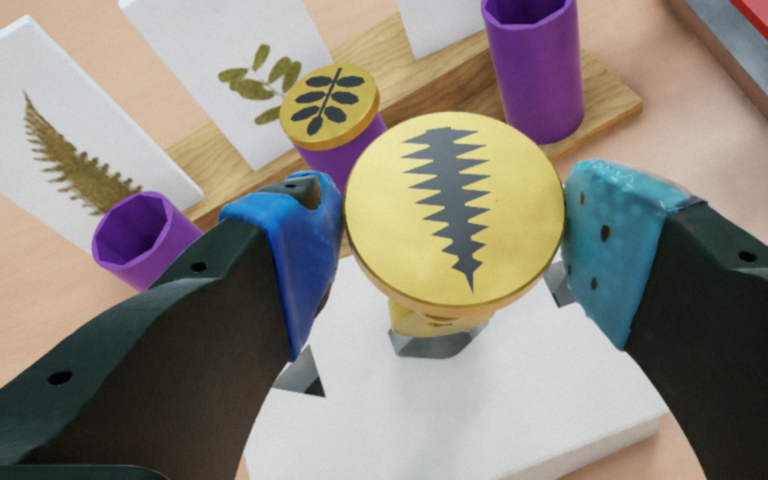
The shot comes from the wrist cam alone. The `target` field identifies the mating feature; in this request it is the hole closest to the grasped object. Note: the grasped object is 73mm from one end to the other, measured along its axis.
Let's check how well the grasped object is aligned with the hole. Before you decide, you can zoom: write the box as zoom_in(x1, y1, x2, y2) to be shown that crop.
zoom_in(270, 140, 550, 420)
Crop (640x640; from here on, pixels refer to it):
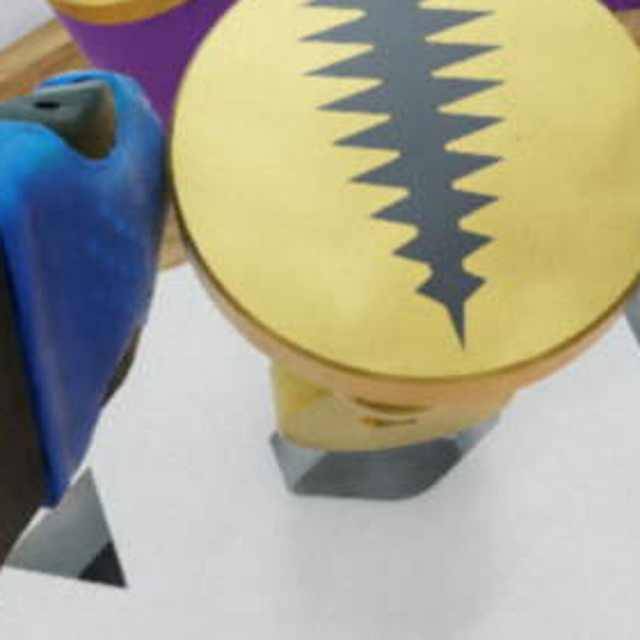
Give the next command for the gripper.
It's lined up and straight, so slide it straight in.
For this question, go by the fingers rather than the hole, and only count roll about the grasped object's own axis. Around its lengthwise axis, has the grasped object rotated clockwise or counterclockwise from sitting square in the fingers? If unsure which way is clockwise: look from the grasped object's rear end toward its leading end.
counterclockwise
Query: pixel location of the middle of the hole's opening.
(385, 427)
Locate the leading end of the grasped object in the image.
(387, 417)
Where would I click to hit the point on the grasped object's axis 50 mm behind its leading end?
(406, 257)
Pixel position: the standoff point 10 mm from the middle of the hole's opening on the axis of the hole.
(389, 403)
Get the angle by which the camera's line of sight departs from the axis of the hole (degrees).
17 deg
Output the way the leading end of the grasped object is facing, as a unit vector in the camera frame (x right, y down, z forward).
[0.05, 0.42, 0.91]
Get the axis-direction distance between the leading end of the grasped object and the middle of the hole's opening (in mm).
4.1 mm
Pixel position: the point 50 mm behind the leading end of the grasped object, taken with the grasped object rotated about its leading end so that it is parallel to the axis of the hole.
(415, 256)
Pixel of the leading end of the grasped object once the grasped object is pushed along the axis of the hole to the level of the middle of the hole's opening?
(385, 427)
